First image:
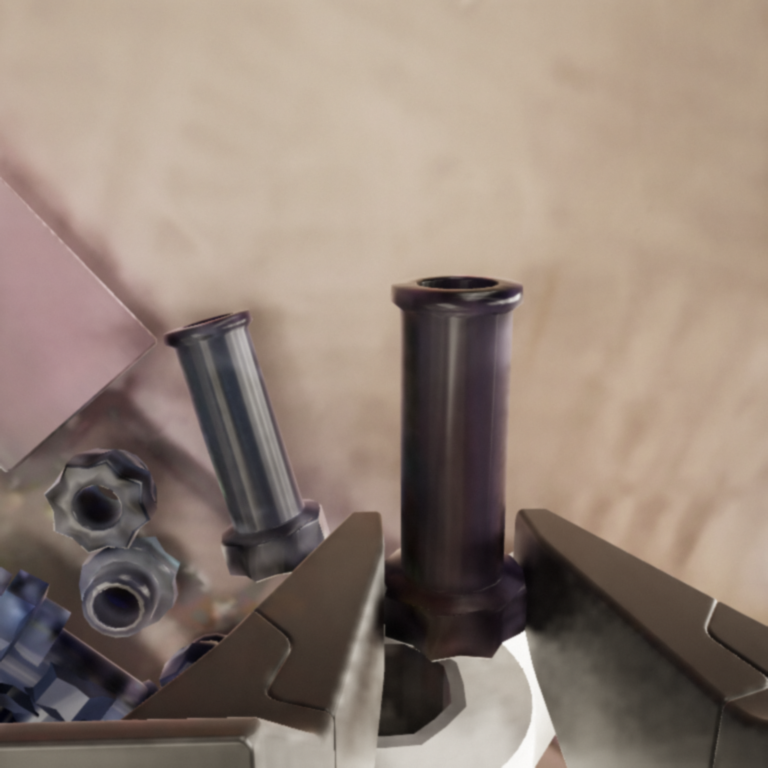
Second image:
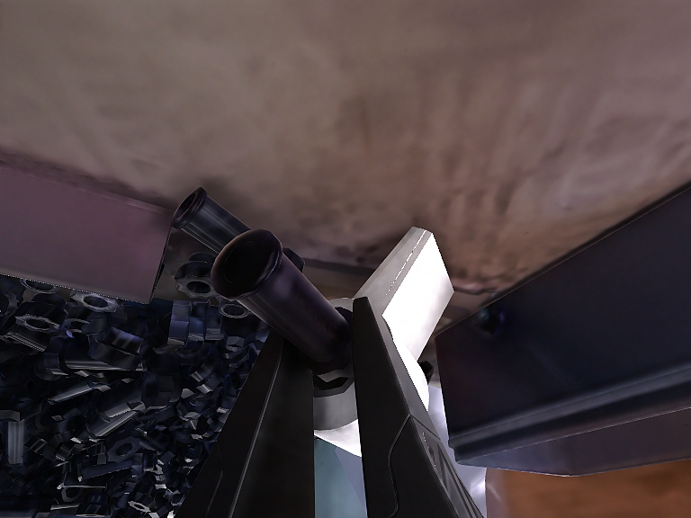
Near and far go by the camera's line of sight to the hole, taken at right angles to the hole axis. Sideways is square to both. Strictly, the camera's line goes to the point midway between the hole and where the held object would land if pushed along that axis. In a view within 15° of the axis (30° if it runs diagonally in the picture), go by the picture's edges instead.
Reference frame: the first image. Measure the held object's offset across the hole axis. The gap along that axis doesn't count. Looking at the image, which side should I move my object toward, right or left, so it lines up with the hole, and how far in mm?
Left, 10 mm
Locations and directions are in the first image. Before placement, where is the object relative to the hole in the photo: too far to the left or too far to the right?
It's too far to the right.
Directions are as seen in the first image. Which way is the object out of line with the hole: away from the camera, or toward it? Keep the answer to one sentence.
It is out of line toward the camera.
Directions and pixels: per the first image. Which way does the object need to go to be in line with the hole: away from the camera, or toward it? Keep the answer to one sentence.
It needs to go away from the camera.
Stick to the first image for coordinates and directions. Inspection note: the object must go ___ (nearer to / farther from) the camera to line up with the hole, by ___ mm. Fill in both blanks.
Farther from, 3 mm
